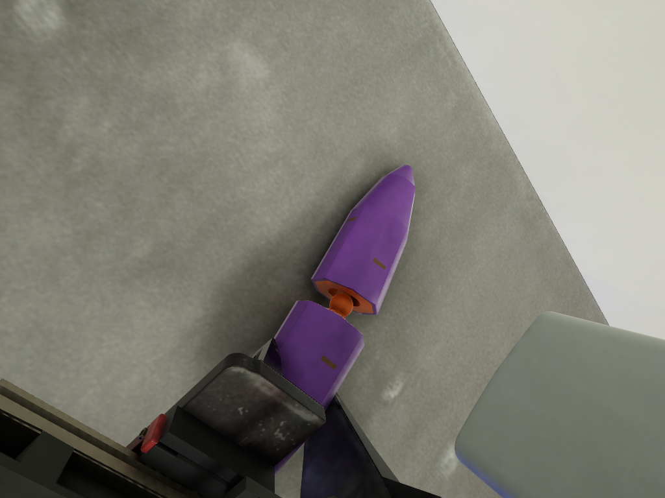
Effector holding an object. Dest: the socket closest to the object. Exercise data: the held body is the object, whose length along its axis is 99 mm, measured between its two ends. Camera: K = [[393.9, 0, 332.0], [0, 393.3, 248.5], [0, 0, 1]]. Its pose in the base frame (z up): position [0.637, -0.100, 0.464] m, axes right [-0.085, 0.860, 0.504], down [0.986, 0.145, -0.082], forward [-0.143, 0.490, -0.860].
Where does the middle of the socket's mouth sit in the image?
(344, 297)
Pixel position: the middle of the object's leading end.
(347, 295)
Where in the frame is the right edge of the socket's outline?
(359, 305)
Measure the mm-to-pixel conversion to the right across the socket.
2.1
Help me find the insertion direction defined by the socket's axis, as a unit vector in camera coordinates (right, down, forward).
[0.44, -0.82, 0.36]
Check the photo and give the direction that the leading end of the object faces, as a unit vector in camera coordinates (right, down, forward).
[0.51, -0.77, 0.40]
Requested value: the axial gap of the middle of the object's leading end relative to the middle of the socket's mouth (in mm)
0.6 mm
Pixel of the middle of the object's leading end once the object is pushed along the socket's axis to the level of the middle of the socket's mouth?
(347, 294)
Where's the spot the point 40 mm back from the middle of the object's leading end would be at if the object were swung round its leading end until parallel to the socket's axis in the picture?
(307, 375)
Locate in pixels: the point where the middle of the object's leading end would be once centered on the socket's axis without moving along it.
(343, 298)
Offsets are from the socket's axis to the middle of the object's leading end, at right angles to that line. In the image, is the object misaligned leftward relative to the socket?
No
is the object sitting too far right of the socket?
yes
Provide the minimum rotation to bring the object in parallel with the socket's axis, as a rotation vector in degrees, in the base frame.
[0, 0, 5]
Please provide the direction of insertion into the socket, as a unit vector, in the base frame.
[-0.90, 0.44, -0.02]
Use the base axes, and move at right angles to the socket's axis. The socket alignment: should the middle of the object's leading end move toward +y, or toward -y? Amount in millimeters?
+y, 2.2 mm
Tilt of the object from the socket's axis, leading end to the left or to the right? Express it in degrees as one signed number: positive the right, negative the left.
5
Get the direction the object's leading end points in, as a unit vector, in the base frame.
[-0.85, 0.52, -0.03]
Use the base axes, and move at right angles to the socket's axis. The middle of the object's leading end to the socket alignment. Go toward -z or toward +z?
-z
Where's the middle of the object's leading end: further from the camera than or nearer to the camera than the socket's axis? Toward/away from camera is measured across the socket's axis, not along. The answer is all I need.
Nearer
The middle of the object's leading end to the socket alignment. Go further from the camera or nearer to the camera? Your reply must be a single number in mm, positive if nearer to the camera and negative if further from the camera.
-6.9
